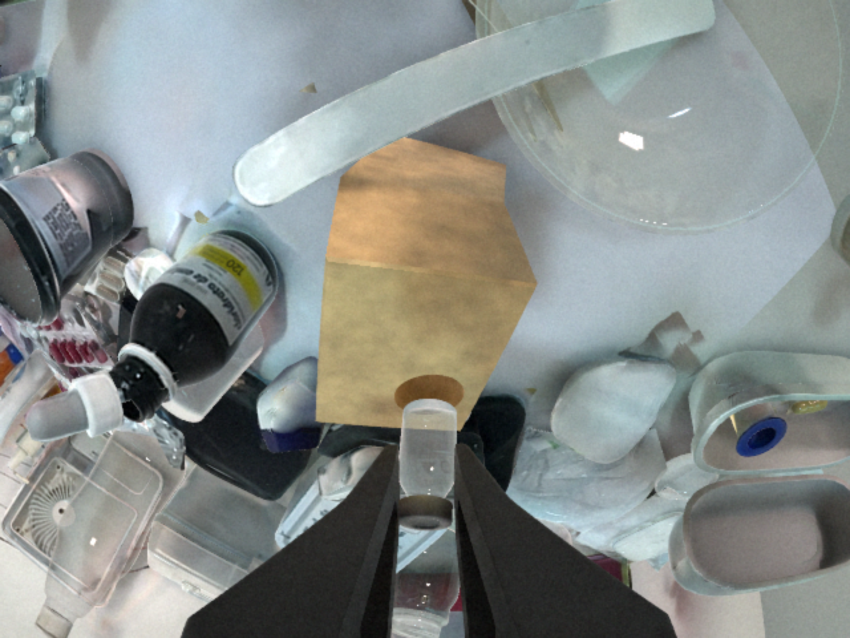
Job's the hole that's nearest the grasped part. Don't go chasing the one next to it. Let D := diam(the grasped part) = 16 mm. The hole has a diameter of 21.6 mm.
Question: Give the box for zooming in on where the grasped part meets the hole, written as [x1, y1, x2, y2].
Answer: [310, 360, 520, 570]
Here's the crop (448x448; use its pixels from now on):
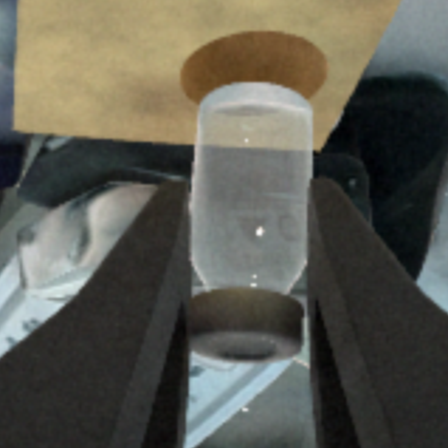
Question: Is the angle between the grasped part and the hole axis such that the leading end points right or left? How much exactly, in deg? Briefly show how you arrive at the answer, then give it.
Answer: Leading end at [255, 114]
30 mm back along its center line: [245, 316]
If it were straight, that would be at [274, 316]
The difference has a component of 28.9 px left
At about 8.13 px/mm, that's 28.9 / 8.13 = 3.6 mm
Its back end leans asin(3.6 / 30) = 7° that way, so its leading end points right
Final answer: 7 deg right
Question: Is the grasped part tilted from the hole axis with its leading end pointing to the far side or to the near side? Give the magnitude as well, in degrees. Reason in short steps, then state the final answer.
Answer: Leading end at [255, 114]
30 mm back along its center line: [245, 316]
If it were straight, that would be at [274, 316]
The difference has a component of 1.0 px to the near side
At about 2.68 px/mm, that's 1.0 / 2.68 = 0.4 mm
Its back end leans asin(0.4 / 30) = 1° that way, so its leading end points to the far side
Final answer: 1 deg to the far side
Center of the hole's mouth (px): [254, 76]
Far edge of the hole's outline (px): [257, 115]
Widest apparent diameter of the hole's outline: 149 px
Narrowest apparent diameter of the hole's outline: 85 px
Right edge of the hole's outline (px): [328, 69]
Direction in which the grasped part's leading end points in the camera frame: [0.05, -0.71, 0.71]
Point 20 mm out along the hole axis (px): [265, 199]
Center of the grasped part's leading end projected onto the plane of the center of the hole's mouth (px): [252, 76]
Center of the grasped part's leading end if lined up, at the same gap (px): [257, 113]
